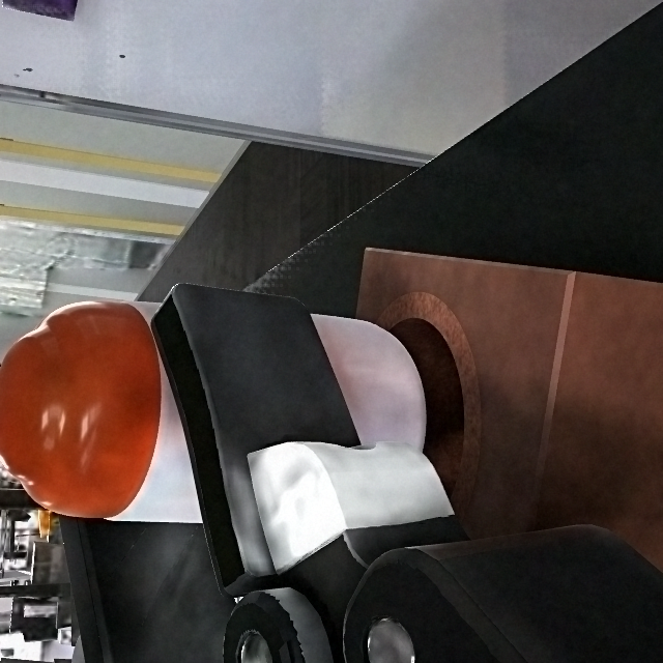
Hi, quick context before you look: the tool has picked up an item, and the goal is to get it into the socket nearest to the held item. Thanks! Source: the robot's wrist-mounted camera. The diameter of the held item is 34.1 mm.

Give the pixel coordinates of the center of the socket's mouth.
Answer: (405, 424)

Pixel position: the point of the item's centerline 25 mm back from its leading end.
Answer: (242, 414)

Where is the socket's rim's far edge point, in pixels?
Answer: (360, 422)

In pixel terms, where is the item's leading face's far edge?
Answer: (305, 418)

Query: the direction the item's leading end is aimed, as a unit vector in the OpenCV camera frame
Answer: [0.76, 0.11, 0.64]

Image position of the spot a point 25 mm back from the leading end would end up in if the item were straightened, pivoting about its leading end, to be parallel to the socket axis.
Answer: (222, 414)

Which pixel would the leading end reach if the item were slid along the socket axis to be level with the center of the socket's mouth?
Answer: (406, 422)

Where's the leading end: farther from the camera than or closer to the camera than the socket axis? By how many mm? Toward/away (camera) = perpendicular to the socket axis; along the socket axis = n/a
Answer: 0.2 mm closer

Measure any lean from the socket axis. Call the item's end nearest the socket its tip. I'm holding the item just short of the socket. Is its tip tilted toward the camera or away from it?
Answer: Away from the camera.

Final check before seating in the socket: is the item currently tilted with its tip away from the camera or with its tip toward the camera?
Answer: It is tilted with its tip 17° away from the camera.
